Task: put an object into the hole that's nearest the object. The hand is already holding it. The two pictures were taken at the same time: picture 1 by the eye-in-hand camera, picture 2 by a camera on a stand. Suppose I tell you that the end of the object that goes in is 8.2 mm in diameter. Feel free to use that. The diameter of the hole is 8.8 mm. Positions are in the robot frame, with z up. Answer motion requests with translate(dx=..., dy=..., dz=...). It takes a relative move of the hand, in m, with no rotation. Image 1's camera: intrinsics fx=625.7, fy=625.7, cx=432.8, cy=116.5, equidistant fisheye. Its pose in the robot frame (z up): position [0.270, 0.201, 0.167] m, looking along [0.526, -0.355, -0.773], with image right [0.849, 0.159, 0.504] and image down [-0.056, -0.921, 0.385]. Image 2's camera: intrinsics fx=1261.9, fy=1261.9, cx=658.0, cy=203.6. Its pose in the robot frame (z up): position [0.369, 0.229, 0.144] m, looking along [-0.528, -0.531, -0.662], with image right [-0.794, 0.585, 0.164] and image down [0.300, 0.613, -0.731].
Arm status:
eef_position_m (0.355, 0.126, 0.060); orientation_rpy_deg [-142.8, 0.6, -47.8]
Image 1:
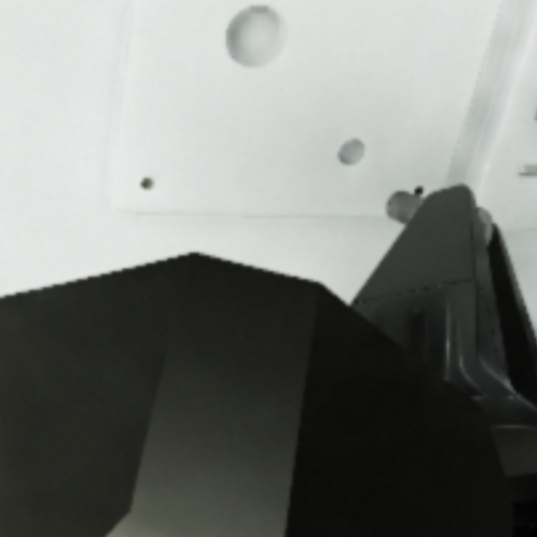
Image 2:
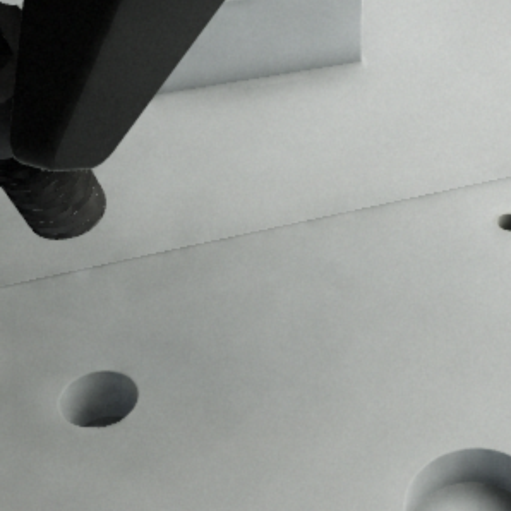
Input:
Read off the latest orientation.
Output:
[-142.8, 0.6, -47.8]
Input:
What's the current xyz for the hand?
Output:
(0.355, 0.126, 0.060)
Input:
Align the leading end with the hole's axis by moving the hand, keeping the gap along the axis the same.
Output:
translate(dx=0.001, dy=0.000, dz=0.000)
